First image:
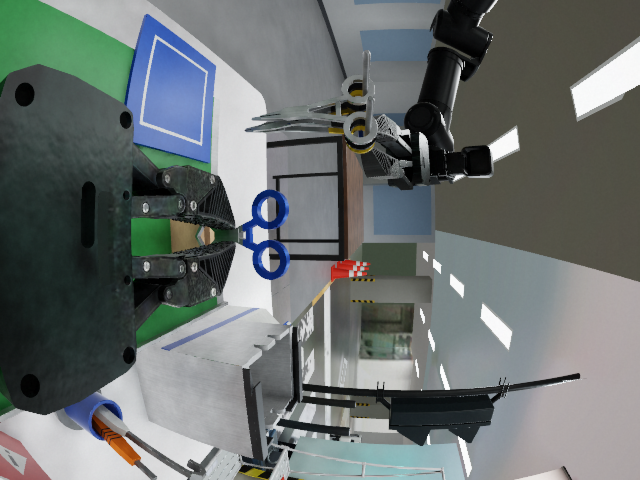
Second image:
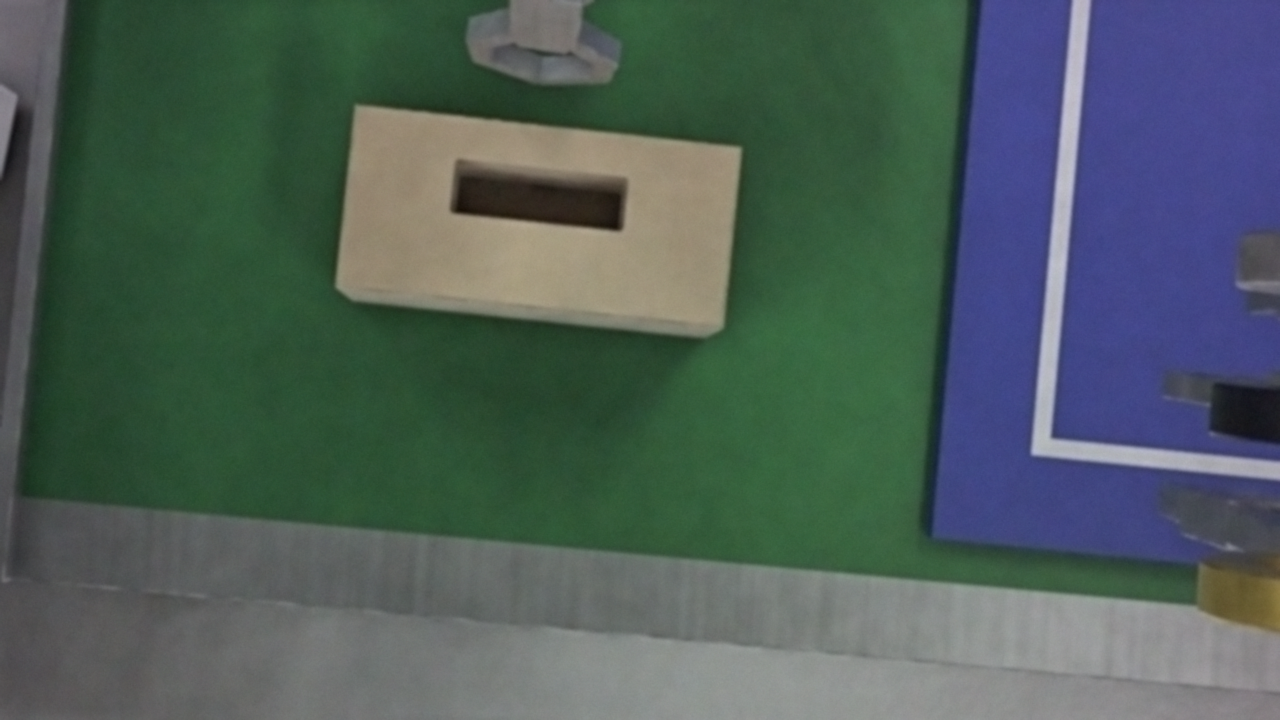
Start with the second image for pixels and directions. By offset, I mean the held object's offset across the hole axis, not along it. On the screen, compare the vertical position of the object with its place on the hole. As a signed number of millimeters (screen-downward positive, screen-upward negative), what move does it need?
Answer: +18.8 mm
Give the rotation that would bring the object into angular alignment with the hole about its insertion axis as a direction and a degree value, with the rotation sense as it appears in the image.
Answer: anticlockwise 3 deg
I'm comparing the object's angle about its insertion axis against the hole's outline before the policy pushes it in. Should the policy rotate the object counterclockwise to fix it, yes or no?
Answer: Yes.
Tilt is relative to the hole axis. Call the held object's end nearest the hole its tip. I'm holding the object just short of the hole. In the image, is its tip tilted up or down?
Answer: Down
